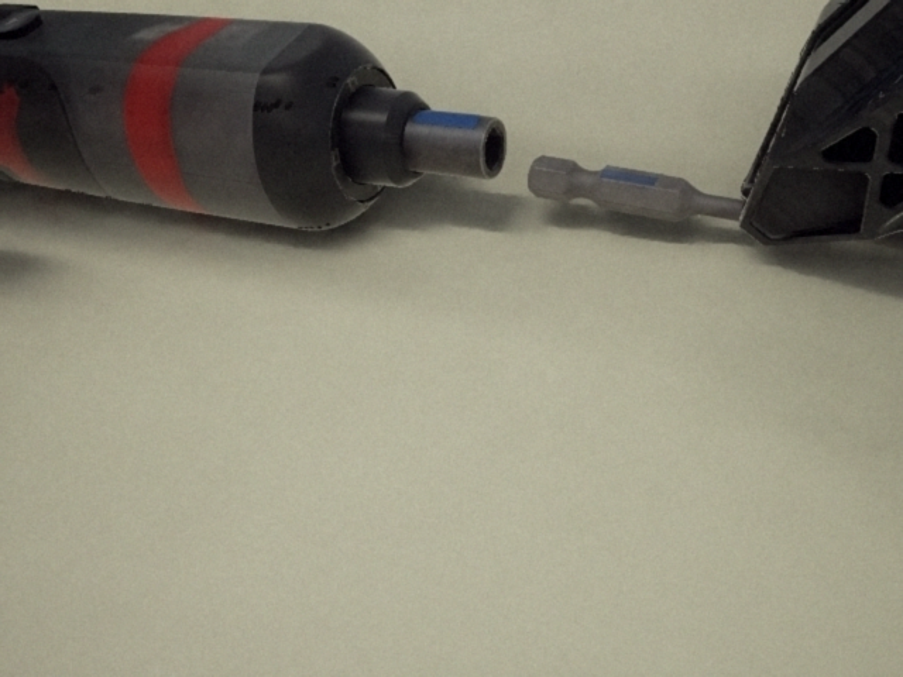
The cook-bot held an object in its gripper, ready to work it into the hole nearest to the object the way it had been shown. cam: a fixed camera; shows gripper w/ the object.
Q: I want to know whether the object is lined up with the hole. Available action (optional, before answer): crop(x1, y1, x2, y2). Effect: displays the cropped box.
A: crop(390, 0, 720, 330)
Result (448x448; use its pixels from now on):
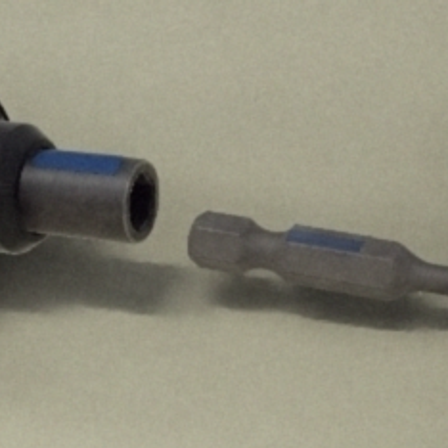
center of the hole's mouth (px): [142, 202]
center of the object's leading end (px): [194, 237]
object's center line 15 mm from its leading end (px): [310, 257]
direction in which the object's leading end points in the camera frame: [-0.91, -0.22, 0.36]
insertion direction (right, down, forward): [-0.89, -0.18, 0.43]
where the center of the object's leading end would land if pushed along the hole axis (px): [161, 233]

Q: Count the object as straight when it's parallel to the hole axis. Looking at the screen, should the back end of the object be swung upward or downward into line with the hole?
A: upward

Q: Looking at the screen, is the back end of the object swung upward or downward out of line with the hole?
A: downward

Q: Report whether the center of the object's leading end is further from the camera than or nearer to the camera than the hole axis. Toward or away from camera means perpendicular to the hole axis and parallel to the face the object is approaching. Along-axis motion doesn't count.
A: further

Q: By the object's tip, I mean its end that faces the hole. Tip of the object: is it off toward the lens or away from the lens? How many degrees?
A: Toward the lens, 4°

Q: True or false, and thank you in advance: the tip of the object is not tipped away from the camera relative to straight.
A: True
